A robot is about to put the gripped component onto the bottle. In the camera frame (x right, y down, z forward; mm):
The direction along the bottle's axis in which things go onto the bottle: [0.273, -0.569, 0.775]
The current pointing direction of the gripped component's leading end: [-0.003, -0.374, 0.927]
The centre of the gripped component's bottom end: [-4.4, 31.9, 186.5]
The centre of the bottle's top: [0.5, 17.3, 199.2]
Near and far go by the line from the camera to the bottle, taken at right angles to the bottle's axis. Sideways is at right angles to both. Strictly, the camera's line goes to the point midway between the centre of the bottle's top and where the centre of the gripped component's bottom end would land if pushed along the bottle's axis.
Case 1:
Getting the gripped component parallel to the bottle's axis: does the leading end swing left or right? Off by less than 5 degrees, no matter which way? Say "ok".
Right
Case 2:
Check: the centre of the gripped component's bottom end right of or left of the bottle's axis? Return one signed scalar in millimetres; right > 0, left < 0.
1.6
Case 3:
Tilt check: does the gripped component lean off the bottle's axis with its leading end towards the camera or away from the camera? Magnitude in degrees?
19 degrees away
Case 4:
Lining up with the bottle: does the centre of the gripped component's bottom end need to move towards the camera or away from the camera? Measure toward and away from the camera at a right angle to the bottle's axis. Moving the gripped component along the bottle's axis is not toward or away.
Towards
